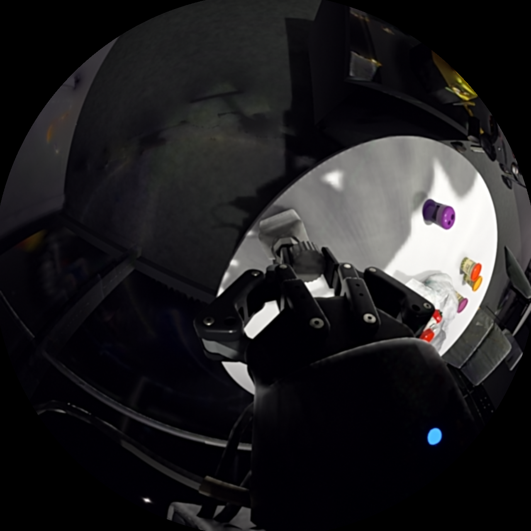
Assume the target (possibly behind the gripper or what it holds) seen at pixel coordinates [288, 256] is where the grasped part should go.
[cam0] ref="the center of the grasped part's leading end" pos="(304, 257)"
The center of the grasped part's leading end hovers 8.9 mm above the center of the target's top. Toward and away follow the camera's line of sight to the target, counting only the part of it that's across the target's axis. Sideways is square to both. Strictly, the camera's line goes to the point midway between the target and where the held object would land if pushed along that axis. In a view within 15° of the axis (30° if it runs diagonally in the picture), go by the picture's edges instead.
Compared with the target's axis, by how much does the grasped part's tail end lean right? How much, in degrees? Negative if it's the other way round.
0
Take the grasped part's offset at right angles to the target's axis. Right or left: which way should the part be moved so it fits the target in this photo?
left
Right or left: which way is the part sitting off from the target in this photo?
right
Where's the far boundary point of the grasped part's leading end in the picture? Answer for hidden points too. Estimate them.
(308, 272)
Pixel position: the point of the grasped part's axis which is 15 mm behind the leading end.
(307, 265)
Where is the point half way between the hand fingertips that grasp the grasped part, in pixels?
(304, 256)
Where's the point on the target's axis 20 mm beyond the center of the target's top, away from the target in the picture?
(290, 265)
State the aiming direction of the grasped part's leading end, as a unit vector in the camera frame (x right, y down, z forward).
[0.01, -0.47, 0.88]
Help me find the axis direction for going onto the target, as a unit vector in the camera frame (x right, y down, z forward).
[0.01, -0.46, 0.89]
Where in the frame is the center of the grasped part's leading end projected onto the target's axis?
(289, 260)
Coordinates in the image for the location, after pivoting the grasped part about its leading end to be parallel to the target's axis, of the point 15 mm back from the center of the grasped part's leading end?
(307, 265)
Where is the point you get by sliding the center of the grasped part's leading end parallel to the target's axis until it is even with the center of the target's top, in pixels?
(302, 253)
